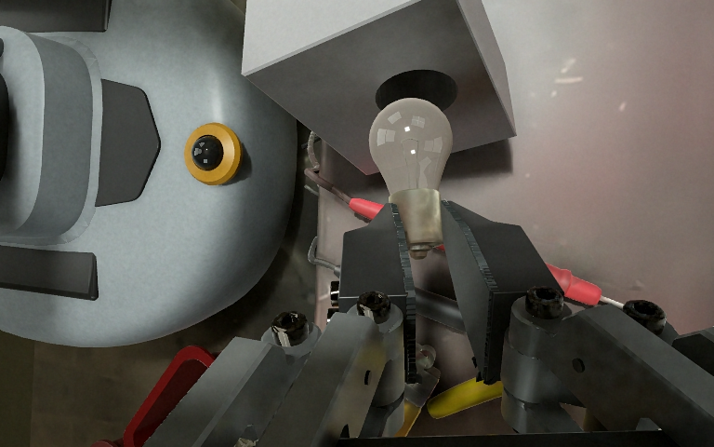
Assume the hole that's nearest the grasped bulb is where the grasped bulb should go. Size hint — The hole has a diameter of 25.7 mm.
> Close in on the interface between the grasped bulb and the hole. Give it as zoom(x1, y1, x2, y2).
zoom(250, 10, 540, 300)
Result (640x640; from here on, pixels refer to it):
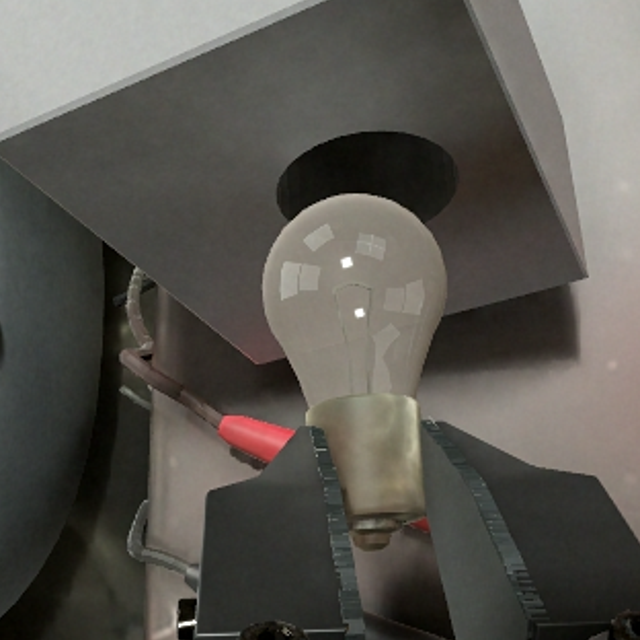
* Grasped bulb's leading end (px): [347, 202]
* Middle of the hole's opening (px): [366, 190]
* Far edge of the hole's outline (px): [369, 240]
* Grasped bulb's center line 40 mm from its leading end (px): [367, 485]
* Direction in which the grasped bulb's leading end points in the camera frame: [-0.05, -0.98, 0.18]
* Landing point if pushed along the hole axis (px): [345, 183]
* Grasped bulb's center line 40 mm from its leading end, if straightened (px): [366, 473]
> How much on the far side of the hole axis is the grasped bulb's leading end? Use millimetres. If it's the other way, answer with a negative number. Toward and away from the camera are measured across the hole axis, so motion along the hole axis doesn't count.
-2
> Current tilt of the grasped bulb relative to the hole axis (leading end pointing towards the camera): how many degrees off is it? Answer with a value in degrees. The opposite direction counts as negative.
10
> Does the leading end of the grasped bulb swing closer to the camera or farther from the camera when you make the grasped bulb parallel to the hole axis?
Farther
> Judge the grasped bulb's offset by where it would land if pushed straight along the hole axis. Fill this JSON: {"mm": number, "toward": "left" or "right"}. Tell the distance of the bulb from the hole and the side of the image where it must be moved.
{"mm": 3, "toward": "right"}
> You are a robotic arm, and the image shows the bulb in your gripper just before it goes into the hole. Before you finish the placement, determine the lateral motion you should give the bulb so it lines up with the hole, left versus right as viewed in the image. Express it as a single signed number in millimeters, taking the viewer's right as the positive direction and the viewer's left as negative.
+3 mm
